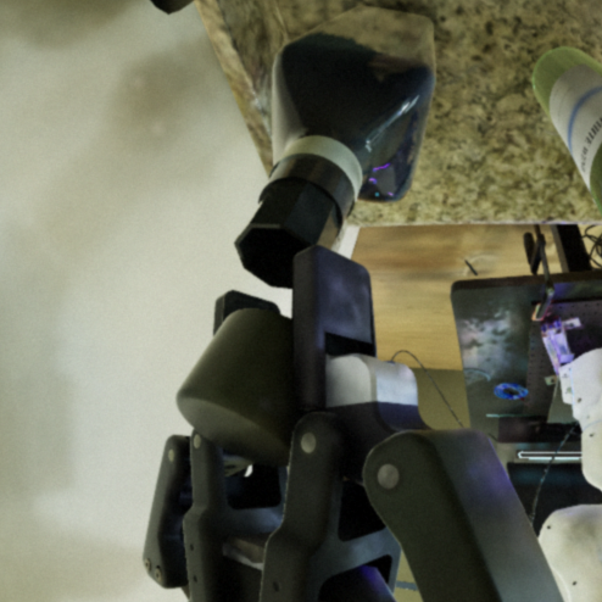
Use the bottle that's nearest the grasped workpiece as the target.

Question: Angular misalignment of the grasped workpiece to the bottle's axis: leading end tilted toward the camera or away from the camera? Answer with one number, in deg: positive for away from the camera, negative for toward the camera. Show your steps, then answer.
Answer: If it were straight, the grasped workpiece would be seen about 62° from end-on
It's seen about 58° from end-on
Its rear end leans 62 - 58 = 4° toward the camera, so its leading end points away from the camera
Answer: 4

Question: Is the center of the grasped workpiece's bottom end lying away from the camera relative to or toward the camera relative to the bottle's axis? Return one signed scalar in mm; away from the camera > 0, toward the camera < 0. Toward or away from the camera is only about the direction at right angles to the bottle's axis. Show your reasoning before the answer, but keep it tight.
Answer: Leading end at x=277, y=352, bottle at x=276, y=258
Gap along the axis ≈ 23.9 mm
Pushed straight on, it lands at x=304, y=286
Its miss has a component of 14.1 px away from the camera
Scale that way ≈ 2.21 px/mm
Offset = 14.1 / 2.21 = 6.4 mm
Answer: 6.4

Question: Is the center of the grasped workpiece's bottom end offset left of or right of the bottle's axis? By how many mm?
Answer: Right, 10.8 mm

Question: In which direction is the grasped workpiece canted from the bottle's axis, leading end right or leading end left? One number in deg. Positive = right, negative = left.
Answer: 5

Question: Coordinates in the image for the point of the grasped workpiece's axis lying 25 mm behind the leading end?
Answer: x=234, y=433

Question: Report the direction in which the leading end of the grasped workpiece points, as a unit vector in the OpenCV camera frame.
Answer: [0.36, -0.65, 0.67]

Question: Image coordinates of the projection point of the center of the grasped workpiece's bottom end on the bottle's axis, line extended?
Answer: x=243, y=323

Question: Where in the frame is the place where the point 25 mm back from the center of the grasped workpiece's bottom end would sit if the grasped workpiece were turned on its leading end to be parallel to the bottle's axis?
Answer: x=242, y=438
